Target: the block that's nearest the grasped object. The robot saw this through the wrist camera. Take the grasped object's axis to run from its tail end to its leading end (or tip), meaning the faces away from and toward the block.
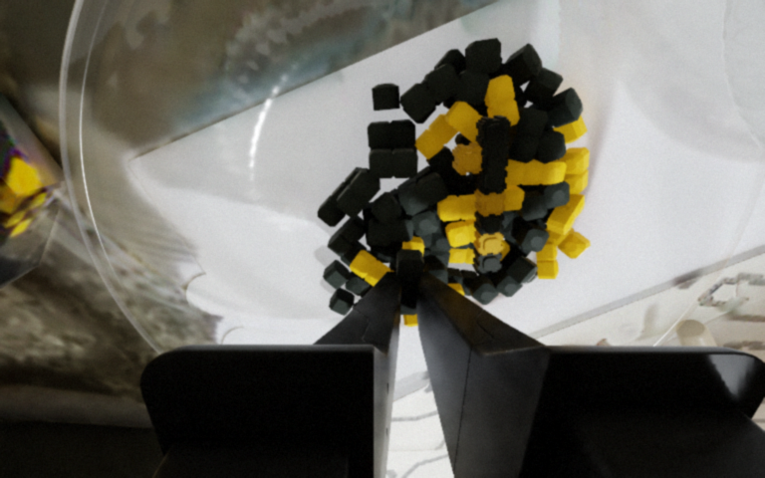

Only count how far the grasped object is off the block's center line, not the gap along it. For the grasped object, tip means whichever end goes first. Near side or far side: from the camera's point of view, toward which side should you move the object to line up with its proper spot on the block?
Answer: Near side

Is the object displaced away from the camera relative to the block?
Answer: Yes

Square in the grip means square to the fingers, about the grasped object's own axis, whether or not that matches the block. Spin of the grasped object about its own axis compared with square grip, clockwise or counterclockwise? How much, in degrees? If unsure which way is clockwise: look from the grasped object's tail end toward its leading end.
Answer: 2.2° clockwise

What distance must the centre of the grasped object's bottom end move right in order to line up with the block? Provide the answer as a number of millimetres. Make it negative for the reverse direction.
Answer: 3

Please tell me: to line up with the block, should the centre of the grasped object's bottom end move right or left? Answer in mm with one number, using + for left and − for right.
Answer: -3

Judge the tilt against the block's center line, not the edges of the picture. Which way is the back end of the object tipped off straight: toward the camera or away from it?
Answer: The back end is tipped away from the camera.

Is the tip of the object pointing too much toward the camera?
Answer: Yes

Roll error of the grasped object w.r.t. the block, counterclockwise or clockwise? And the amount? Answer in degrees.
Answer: 2.6° counterclockwise

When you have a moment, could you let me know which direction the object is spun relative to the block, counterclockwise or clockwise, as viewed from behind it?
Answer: Counterclockwise

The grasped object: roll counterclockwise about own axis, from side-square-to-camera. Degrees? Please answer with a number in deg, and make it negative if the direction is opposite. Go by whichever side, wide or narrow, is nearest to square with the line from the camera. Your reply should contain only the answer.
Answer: -10.8

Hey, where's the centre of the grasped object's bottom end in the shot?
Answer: (407, 277)

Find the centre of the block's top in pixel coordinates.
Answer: (412, 261)

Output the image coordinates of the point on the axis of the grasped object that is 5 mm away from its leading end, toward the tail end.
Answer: (408, 286)

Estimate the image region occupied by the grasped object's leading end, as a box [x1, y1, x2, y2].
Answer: [393, 248, 422, 303]

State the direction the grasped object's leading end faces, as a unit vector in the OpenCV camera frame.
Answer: [-0.01, -0.49, 0.87]

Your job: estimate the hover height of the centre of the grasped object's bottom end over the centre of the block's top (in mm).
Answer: 7

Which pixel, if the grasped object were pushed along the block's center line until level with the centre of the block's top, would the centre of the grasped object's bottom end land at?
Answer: (405, 267)
